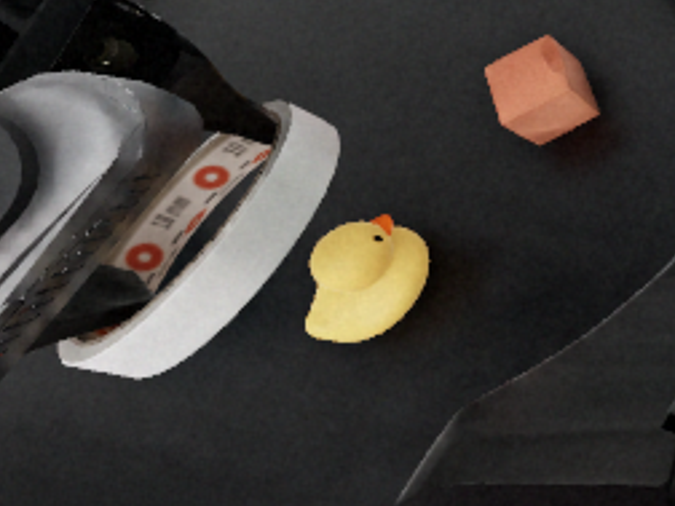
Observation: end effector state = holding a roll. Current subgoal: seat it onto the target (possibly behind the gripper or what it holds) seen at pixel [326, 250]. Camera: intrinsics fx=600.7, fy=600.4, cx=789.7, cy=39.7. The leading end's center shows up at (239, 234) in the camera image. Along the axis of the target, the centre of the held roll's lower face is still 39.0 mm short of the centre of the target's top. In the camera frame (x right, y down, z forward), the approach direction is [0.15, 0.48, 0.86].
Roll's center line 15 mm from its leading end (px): (191, 217)
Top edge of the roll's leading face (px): (324, 122)
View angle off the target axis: 45 degrees
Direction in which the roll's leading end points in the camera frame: [0.45, 0.59, 0.67]
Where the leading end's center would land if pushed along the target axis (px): (329, 254)
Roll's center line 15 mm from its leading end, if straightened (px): (196, 225)
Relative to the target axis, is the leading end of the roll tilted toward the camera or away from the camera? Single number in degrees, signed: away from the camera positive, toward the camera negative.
-20
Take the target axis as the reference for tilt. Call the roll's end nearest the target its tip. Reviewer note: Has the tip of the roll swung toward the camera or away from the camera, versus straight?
The tip has swung 20° toward the camera.
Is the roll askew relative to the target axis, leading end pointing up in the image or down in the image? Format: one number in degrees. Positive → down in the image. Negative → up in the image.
+7
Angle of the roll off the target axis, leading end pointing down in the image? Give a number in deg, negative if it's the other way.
+7
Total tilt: 21 degrees
